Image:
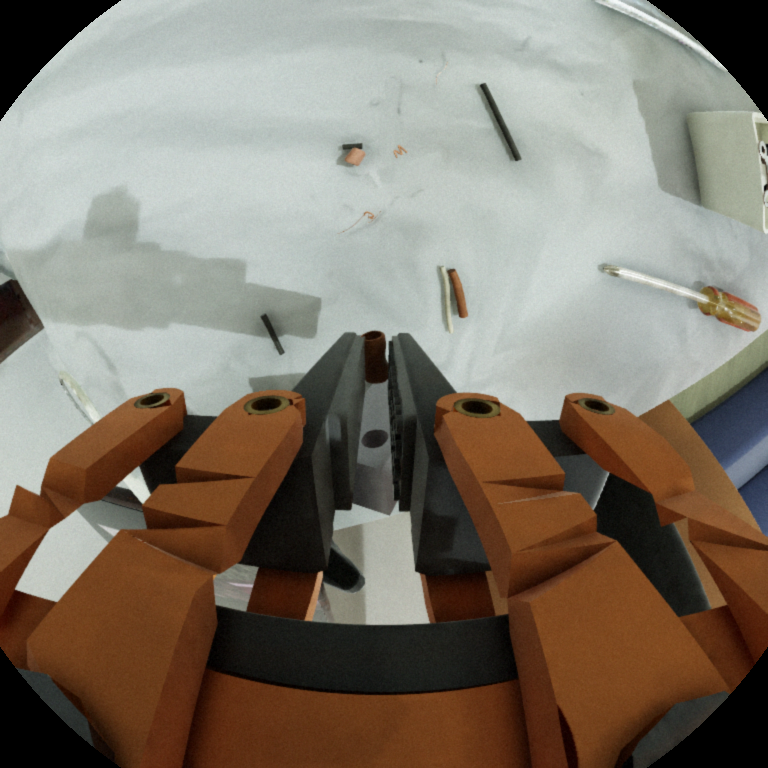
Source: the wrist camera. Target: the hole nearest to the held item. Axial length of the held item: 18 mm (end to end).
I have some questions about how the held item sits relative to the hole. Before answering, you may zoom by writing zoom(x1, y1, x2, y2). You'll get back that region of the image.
zoom(310, 290, 490, 470)
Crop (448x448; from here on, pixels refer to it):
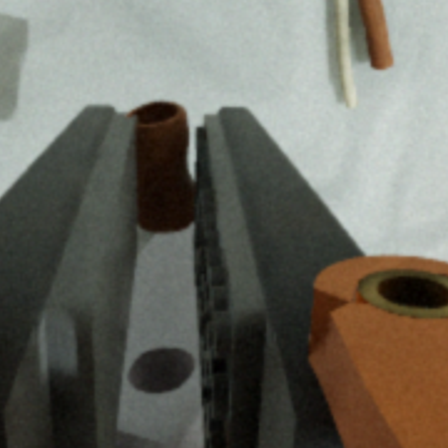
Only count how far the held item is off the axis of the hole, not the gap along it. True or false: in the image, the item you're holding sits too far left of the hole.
False
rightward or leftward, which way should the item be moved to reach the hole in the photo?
leftward
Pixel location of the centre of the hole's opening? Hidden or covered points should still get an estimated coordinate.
[162, 369]
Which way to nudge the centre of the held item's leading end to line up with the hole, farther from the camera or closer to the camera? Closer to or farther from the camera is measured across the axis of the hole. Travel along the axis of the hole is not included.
closer
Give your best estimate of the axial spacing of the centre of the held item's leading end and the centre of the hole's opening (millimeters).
25
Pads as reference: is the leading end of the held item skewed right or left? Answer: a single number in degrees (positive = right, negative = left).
6
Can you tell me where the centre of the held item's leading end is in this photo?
[169, 221]
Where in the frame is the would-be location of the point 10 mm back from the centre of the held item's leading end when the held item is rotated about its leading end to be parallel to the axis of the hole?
[160, 161]
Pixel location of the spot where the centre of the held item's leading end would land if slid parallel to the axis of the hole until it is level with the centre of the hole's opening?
[187, 347]
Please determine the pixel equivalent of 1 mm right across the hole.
6.3
